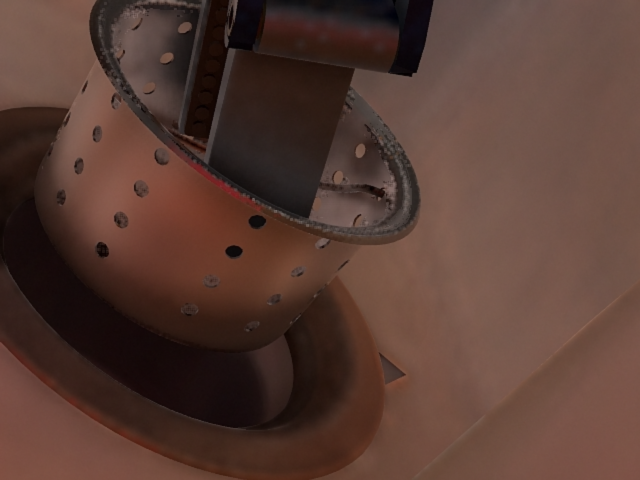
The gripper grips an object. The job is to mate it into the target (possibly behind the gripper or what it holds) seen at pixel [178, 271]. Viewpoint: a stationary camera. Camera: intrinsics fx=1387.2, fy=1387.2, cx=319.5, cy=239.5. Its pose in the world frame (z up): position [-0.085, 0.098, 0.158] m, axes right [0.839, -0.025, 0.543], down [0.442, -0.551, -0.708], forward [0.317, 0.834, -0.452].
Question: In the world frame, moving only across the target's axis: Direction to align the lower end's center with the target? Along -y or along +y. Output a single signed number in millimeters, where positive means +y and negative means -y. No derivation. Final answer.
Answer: 0.5

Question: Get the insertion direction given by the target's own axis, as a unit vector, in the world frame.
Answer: [0.00, 0.00, -1.00]

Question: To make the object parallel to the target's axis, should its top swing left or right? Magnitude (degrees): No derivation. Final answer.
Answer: 0°

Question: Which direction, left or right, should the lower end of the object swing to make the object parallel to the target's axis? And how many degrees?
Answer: 0°

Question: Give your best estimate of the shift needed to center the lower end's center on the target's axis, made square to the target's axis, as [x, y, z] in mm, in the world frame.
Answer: [5.8, 0.5, 0.0]

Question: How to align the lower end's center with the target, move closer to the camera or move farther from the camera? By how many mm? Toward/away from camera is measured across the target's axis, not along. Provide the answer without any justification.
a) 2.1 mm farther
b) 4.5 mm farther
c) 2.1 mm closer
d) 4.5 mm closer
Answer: a

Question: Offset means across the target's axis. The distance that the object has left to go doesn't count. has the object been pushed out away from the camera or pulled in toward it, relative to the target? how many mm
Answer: pulled in toward the camera, 2.1 mm

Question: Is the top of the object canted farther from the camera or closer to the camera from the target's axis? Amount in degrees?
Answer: 0°

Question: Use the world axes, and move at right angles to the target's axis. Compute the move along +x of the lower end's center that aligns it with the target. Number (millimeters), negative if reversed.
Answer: 5.8

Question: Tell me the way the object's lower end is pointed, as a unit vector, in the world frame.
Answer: [0.00, 0.00, -1.00]
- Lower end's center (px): [163, 249]
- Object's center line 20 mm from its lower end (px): [210, 183]
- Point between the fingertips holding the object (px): [233, 185]
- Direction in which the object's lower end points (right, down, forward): [-0.54, 0.71, 0.45]
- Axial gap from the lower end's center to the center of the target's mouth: 3.8 mm
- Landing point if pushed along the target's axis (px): [154, 261]
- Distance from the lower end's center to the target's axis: 5.8 mm
